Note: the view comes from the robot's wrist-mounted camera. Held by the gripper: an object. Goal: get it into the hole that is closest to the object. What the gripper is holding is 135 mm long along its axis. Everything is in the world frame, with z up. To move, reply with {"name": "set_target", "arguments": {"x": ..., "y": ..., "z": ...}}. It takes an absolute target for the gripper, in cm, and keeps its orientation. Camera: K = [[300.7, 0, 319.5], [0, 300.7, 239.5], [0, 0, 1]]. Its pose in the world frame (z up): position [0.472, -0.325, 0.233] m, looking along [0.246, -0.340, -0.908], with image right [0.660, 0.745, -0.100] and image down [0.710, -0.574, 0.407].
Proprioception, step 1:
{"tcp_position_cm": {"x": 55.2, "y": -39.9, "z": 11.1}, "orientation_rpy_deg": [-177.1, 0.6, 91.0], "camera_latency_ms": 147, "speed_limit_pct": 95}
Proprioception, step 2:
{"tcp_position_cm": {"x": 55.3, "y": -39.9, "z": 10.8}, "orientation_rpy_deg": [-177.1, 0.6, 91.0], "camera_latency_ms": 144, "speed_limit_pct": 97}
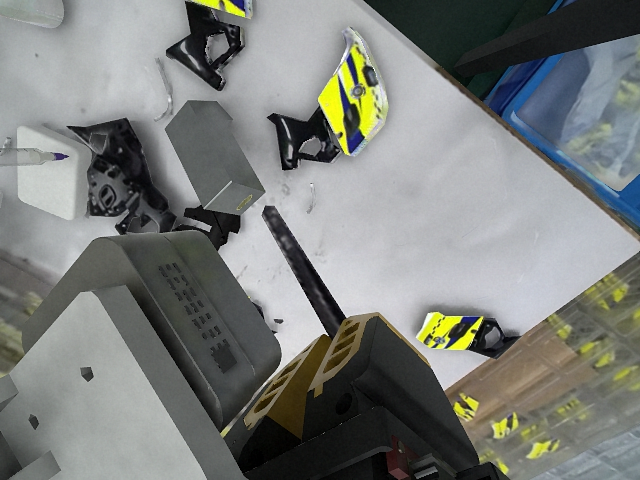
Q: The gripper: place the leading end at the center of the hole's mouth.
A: {"name": "set_target", "arguments": {"x": 54.3, "y": -40.8, "z": 10.5}}
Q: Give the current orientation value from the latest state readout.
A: [-177.1, 0.6, 91.0]
